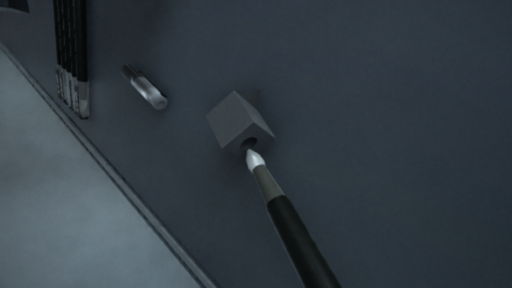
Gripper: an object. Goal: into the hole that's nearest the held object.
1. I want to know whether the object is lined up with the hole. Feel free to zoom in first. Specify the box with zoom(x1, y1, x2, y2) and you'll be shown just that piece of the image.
zoom(210, 110, 310, 210)
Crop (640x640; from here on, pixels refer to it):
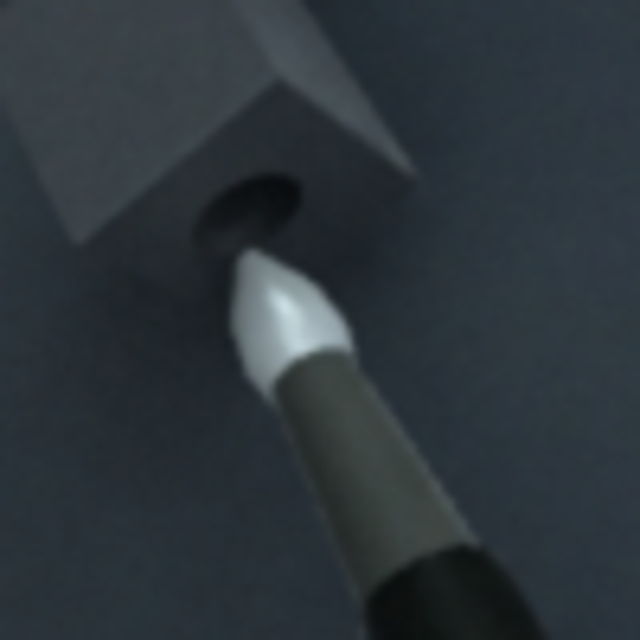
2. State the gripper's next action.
Swing the object's tail end 10.4° further from the camera, pivoting on its leading end. Move the object 2 mm to the right and 2 mm nearer to the camera. Then guide it straight in.
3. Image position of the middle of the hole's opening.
[247, 215]
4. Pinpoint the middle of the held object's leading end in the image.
[248, 260]
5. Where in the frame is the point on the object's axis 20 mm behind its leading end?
[353, 454]
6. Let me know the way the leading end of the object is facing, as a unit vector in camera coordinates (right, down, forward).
[-0.38, -0.64, 0.67]
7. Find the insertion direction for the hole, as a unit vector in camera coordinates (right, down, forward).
[-0.44, -0.73, 0.52]
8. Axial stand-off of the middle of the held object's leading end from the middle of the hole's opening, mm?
2 mm
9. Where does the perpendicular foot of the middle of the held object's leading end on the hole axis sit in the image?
[258, 235]
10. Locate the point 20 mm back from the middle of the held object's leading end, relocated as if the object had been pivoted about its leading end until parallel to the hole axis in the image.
[368, 473]
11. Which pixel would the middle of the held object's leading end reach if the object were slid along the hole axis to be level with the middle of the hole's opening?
[237, 240]
